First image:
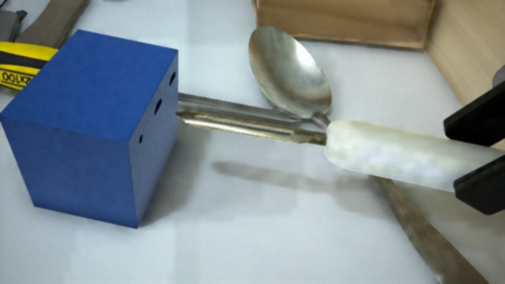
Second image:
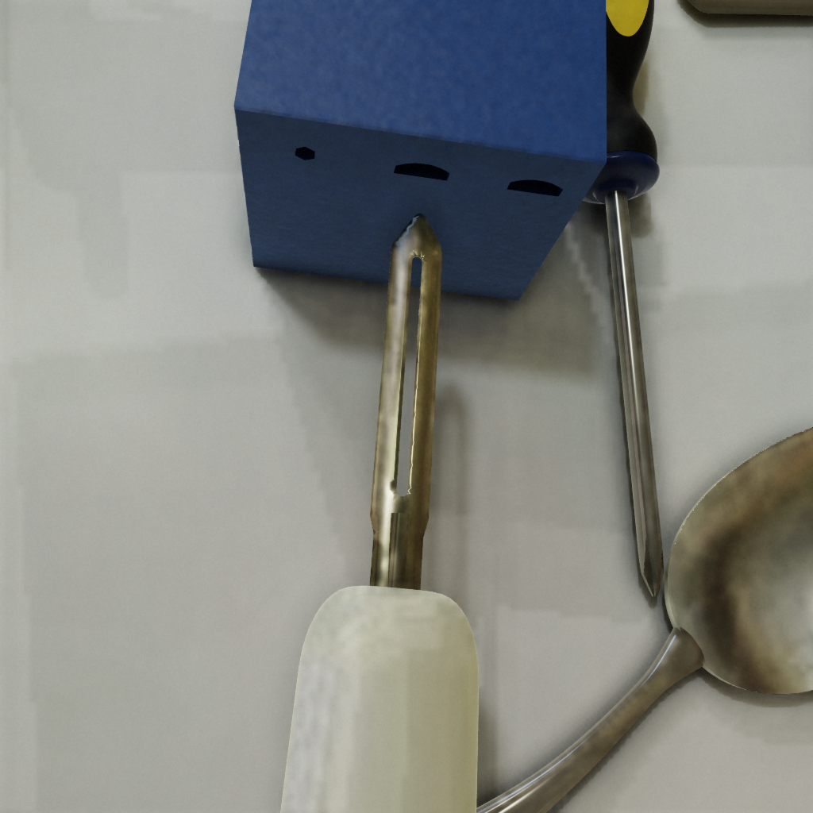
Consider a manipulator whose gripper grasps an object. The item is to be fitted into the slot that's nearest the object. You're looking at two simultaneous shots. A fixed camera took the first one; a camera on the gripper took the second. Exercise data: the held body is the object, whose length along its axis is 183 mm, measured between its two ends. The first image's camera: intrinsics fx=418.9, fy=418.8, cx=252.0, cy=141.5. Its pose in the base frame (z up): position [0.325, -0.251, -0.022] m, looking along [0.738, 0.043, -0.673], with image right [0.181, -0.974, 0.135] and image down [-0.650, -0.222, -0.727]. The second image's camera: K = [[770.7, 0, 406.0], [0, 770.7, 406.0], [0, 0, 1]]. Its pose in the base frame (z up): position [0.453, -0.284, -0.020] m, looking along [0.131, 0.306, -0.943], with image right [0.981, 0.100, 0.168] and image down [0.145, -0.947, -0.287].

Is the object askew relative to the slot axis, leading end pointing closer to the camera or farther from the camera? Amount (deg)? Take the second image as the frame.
0°
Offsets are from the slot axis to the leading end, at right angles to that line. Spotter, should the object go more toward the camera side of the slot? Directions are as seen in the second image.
Yes
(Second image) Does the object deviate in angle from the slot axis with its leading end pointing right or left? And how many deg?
0°
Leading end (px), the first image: [174, 113]
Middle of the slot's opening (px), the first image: [158, 106]
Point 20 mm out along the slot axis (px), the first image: [200, 114]
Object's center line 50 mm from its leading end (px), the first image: [281, 134]
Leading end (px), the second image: [420, 214]
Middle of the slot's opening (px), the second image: [422, 170]
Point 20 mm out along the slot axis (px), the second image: [414, 264]
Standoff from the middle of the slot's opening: 7.7 mm
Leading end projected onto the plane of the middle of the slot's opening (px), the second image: [423, 179]
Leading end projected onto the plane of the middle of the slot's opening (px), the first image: [158, 109]
